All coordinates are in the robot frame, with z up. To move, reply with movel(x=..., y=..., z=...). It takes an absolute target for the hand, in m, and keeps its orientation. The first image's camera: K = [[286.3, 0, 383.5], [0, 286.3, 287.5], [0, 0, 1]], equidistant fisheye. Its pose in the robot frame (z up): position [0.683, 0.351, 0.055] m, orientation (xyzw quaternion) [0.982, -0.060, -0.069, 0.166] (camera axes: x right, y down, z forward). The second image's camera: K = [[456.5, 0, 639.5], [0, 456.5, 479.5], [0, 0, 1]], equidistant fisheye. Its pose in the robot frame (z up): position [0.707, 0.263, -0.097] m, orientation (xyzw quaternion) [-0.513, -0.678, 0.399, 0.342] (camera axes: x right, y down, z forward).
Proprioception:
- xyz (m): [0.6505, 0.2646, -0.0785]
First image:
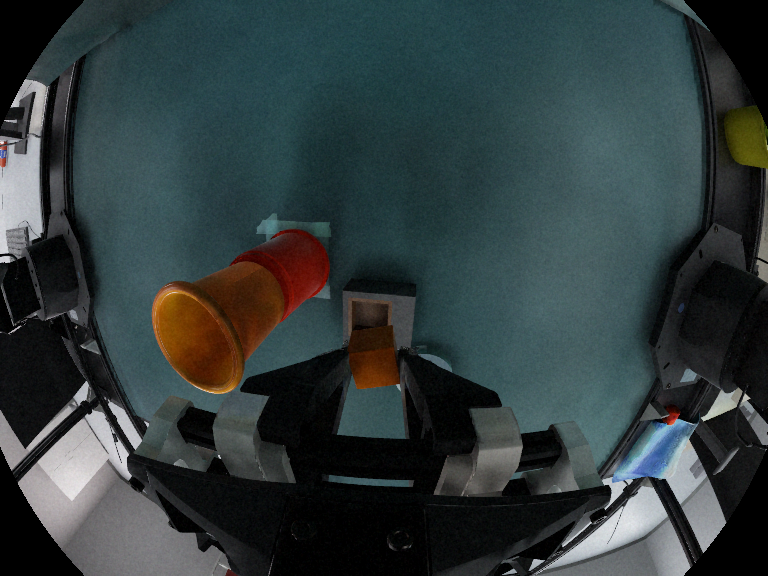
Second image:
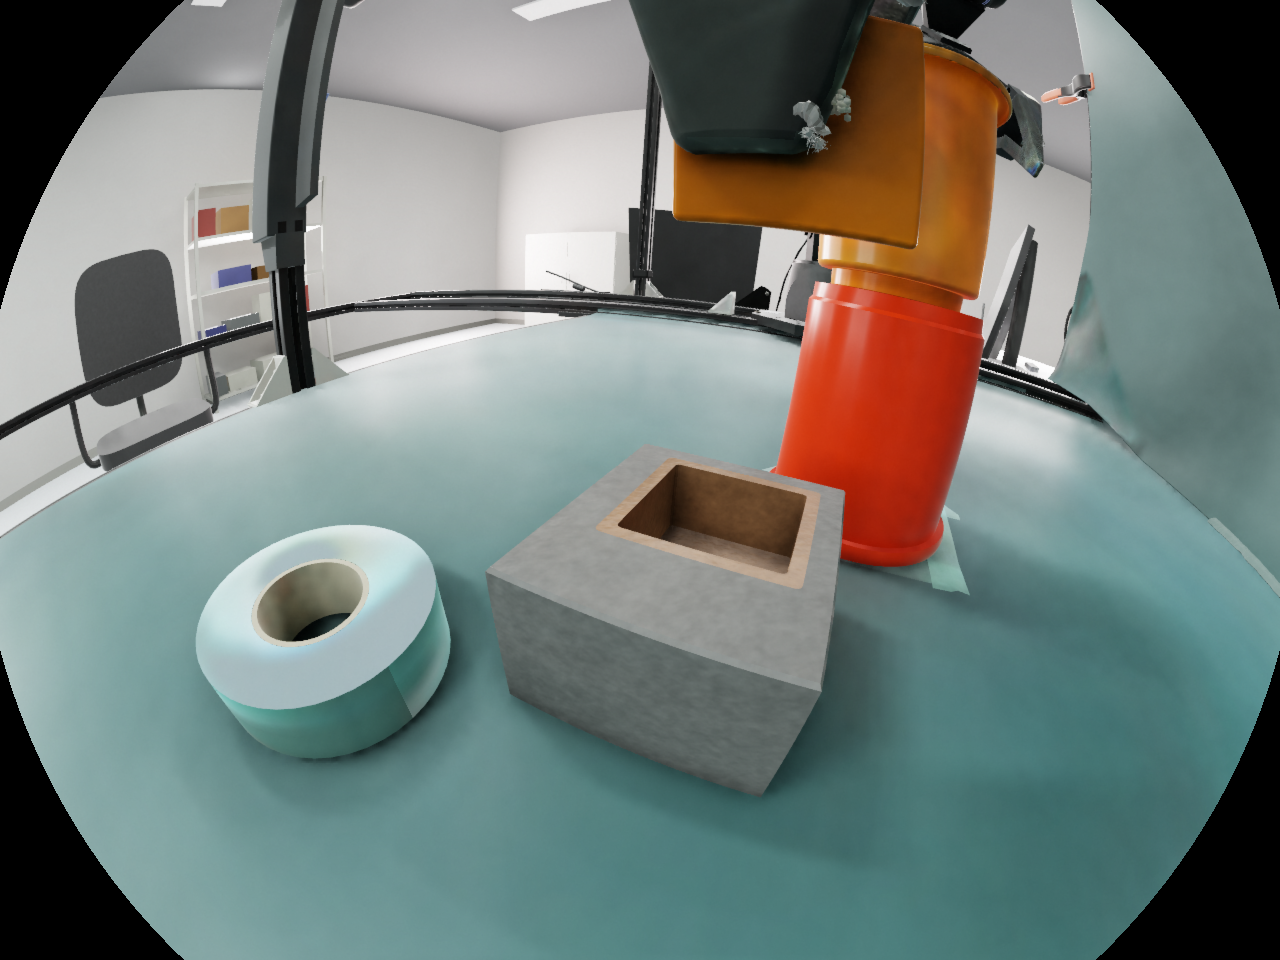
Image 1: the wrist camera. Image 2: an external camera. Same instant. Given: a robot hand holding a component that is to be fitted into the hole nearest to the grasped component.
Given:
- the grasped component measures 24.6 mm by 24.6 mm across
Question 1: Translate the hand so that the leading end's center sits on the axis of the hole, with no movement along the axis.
movel(x=0.6386, y=0.2609, z=-0.0785)
